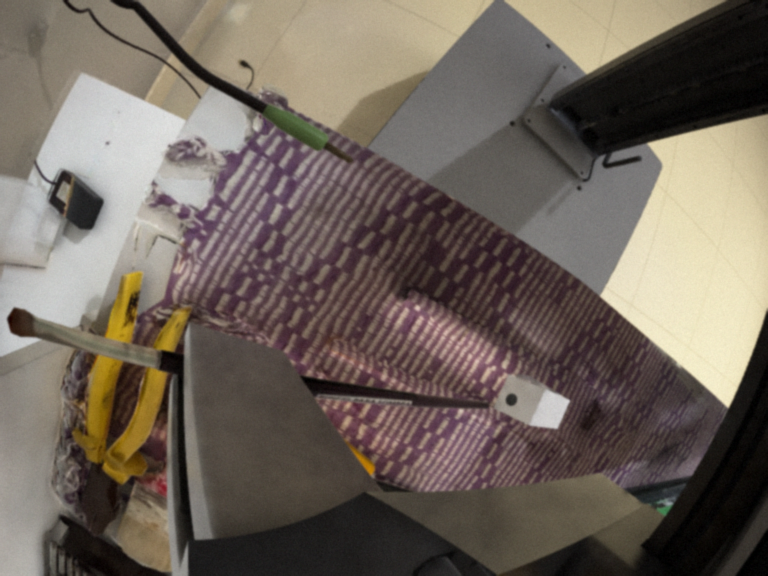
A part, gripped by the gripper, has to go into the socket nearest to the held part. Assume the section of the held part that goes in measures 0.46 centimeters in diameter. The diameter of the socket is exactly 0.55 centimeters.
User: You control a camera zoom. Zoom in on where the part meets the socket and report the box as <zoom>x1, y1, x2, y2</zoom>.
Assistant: <zoom>430, 350, 530, 450</zoom>
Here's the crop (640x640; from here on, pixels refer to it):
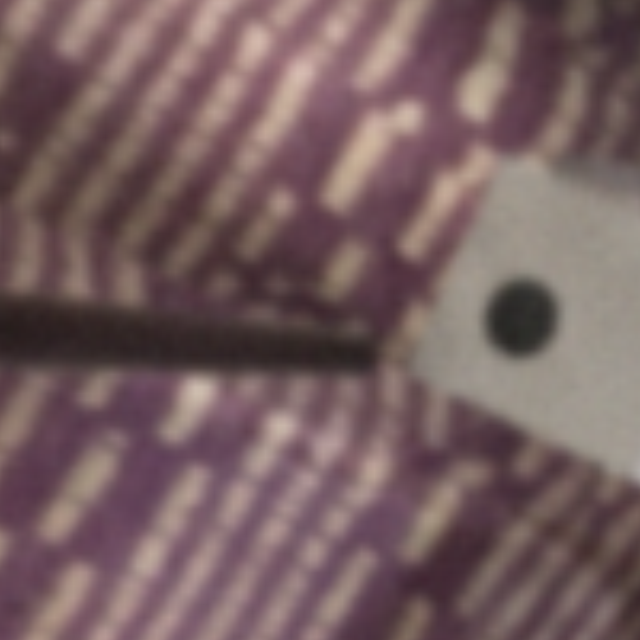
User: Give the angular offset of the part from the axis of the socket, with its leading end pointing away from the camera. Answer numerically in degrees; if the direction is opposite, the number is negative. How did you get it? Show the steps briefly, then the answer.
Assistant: If it were straight, the part would be seen about 24° from end-on
It's seen about 30° from end-on
Its back end leans 30 - 24 = 6° away from the camera, so its leading end points towards the camera
So: -6
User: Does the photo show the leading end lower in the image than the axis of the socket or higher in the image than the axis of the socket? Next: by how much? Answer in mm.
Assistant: 5.4 mm lower
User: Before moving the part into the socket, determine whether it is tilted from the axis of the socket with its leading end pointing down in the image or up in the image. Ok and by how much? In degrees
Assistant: 5° up
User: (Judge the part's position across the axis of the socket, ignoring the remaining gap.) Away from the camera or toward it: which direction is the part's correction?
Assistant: Toward the camera.
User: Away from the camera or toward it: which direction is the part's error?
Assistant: Away from the camera.
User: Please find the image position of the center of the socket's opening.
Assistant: [521, 318]
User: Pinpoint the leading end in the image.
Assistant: [367, 354]
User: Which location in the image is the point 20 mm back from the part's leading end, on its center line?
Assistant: [212, 345]
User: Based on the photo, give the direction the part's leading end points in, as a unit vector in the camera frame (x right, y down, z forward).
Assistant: [0.71, 0.27, 0.65]
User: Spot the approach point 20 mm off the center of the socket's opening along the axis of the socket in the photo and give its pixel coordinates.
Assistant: [420, 288]
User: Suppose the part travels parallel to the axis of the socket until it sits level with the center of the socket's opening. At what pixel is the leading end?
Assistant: [429, 368]
